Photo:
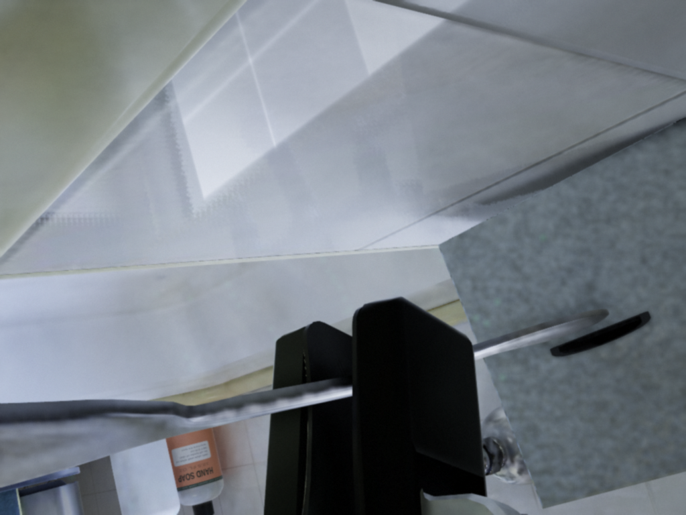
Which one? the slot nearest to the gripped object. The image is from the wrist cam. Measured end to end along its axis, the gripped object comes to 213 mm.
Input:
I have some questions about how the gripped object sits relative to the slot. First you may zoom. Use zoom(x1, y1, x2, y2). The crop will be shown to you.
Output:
zoom(370, 170, 660, 460)
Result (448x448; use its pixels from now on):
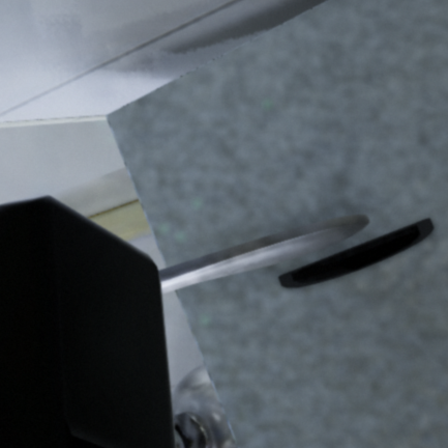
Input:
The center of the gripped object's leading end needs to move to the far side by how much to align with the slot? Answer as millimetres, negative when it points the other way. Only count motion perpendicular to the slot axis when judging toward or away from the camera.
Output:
-3
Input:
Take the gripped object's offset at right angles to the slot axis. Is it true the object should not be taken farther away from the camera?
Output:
Yes
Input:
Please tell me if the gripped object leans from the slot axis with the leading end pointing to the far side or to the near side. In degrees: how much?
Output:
near side, 0.3 deg
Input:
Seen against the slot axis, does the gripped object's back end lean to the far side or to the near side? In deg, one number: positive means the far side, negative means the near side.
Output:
0.3
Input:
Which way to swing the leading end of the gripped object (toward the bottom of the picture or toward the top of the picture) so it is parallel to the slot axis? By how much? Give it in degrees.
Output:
up, 0.9 deg
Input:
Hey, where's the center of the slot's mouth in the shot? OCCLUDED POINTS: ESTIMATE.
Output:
(355, 258)
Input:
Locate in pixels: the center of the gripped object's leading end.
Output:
(329, 241)
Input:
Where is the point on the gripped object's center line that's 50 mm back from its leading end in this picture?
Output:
(201, 261)
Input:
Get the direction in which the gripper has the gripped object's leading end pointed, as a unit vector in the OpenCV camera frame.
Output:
[0.59, 0.02, 0.81]
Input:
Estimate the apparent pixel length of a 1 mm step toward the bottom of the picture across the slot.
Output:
6.3
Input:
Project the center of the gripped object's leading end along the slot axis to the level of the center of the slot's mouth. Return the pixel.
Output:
(333, 240)
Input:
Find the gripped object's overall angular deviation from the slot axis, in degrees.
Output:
1.0 deg
